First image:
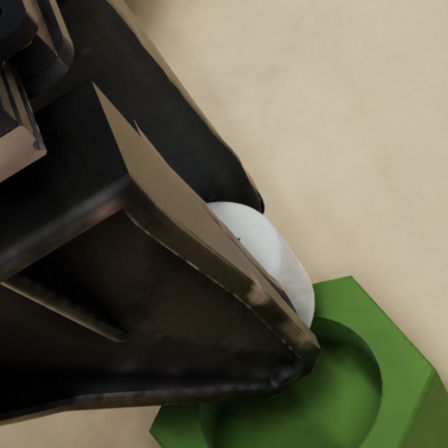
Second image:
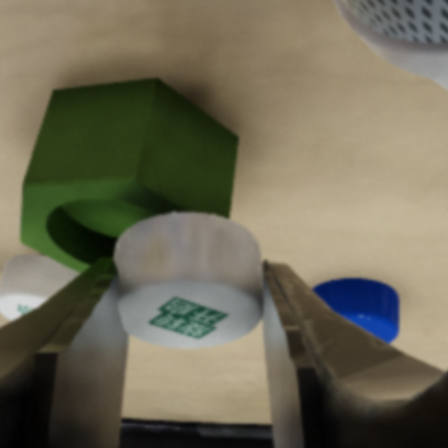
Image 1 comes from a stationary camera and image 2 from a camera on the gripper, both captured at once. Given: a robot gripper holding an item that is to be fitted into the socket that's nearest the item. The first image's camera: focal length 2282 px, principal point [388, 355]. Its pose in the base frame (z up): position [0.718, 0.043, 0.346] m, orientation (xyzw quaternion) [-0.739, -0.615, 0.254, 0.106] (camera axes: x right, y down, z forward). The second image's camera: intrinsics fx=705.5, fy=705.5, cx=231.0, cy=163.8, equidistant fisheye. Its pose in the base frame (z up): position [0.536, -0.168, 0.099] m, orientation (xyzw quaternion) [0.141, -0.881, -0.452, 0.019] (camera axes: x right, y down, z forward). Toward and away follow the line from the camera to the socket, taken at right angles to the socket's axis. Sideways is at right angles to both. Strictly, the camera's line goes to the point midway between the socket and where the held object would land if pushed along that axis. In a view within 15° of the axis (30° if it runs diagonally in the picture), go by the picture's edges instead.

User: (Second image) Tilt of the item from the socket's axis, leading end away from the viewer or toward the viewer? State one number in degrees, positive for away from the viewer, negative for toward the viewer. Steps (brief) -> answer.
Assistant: Leading end at [187, 253]
10 mm back along its center line: [187, 295]
If it were straight, that would be at [181, 296]
The difference has a component of 1.7 px toward the viewer
At about 2.14 px/mm, that's 1.7 / 2.14 = 0.8 mm
Its tail end leans asin(0.8 / 10) = 5° that way, so its leading end points away from the viewer
Answer: 5
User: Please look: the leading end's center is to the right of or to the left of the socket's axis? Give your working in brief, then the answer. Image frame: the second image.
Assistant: Leading end at [187, 253], socket at [116, 239]
Gap along the axis ≈ 3.6 mm
Pushed straight in, it lands at [190, 238]
Its miss has a component of 72.2 px to the right
Scale that way ≈ 4.7 px/mm
Offset = 72.2 / 4.7 = 15.4 mm
Answer: Right
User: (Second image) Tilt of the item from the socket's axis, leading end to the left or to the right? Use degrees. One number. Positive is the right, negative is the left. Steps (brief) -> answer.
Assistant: Leading end at [187, 253]
10 mm back along its center line: [187, 295]
If it were straight, that would be at [181, 296]
The difference has a component of 5.8 px to the right
At about 5.02 px/mm, that's 5.8 / 5.02 = 1.2 mm
Its tail end leans asin(1.2 / 10) = 7° that way, so its leading end points to the left
Answer: -7
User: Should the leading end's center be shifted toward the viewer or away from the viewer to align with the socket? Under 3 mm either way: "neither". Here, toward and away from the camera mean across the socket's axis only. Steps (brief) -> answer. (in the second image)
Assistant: The second image: leading end at [187, 253], socket at [116, 239]
The first image: leading end at [232, 323], socket at [289, 399]
Let g be the gap along the axis, d the offset away from the second image's camera, and s the offset to the right in the second image
s ≈ 15.4 mm
In the second image it looks -0.3 mm out along the axis: 0.88 g + 0.48 d - 0.03 s = -0.3
In the first image it looks -1.5 mm across the axis (right is positive): 0.95 d + 0.3 s = -1.5
Solving: g = 3.7 mm, d = -6.4 mm
Answer: Away
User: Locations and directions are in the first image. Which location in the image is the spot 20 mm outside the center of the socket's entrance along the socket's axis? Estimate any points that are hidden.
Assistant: [254, 341]
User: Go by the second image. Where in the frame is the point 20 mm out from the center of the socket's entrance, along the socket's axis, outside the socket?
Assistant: [99, 324]
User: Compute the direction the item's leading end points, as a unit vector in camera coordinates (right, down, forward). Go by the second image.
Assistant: [-0.03, -0.77, 0.64]
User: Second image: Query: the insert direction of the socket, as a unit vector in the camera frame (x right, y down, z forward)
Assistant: [0.10, -0.80, 0.59]
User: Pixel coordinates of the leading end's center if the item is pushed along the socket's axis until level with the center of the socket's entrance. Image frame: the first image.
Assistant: [238, 333]
